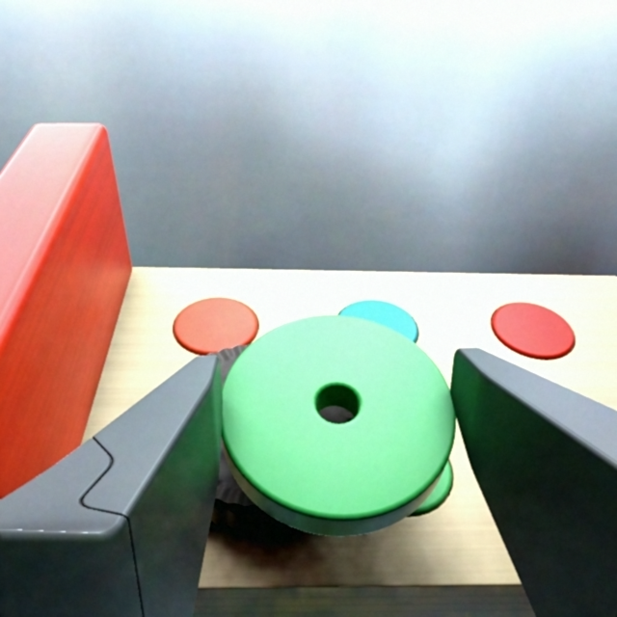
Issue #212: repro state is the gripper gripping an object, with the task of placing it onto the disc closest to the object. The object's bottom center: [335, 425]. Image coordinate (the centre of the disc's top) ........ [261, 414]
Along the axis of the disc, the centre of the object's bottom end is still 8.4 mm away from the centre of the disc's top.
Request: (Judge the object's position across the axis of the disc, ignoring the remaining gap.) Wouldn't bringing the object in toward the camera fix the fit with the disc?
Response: No

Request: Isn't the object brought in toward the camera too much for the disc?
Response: Yes

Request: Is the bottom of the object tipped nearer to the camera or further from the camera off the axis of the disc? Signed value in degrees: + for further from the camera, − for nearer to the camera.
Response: 7

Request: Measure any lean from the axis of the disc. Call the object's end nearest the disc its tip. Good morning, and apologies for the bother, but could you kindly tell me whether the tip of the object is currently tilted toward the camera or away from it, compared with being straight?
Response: Away

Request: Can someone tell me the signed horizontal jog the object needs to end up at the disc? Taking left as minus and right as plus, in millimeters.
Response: -14.9 mm

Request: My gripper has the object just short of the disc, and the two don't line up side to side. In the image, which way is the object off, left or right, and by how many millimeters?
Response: Right, 14.9 mm

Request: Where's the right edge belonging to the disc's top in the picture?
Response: [366, 420]

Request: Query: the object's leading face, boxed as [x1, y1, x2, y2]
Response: [222, 337, 447, 537]

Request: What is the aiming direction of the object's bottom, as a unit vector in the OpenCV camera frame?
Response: [-0.03, 0.66, 0.75]

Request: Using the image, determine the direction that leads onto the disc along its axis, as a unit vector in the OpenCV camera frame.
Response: [-0.05, 0.75, 0.66]

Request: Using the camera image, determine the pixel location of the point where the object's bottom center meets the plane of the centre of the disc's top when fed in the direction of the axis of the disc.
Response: [331, 451]
